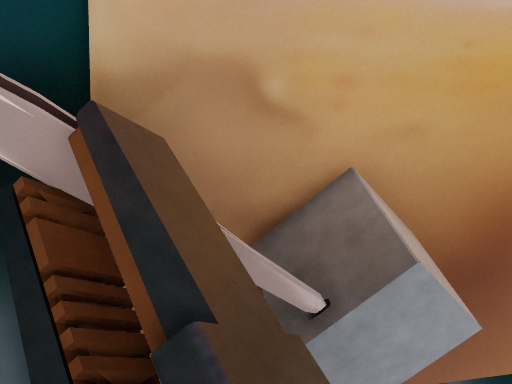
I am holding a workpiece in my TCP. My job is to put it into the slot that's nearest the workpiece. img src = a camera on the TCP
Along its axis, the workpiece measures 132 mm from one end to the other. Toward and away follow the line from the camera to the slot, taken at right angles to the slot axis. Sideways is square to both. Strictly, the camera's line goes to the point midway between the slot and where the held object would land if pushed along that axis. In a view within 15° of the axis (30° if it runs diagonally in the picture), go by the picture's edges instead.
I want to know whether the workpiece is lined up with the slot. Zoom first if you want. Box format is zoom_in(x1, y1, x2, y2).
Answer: zoom_in(210, 210, 360, 360)
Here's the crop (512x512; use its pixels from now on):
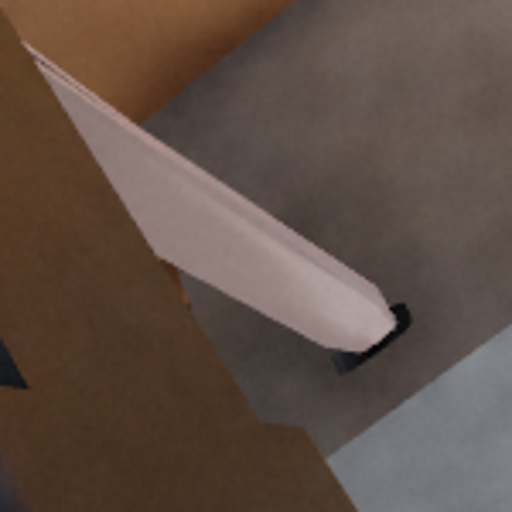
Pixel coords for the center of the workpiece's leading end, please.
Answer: (373, 330)
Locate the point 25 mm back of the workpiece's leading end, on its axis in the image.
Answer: (155, 198)
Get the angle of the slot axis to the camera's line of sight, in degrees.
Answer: 42 degrees
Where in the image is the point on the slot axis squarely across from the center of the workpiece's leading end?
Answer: (343, 316)
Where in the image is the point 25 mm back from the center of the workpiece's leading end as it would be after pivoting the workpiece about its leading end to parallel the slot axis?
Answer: (156, 161)
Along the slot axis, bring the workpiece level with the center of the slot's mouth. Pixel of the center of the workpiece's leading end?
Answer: (401, 352)
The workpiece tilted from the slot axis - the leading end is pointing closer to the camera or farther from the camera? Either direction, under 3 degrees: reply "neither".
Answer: Farther
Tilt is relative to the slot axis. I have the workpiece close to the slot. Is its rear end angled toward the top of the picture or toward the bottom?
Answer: Bottom
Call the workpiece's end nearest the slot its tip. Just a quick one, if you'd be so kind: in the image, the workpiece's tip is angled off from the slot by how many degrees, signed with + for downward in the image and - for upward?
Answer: -4°
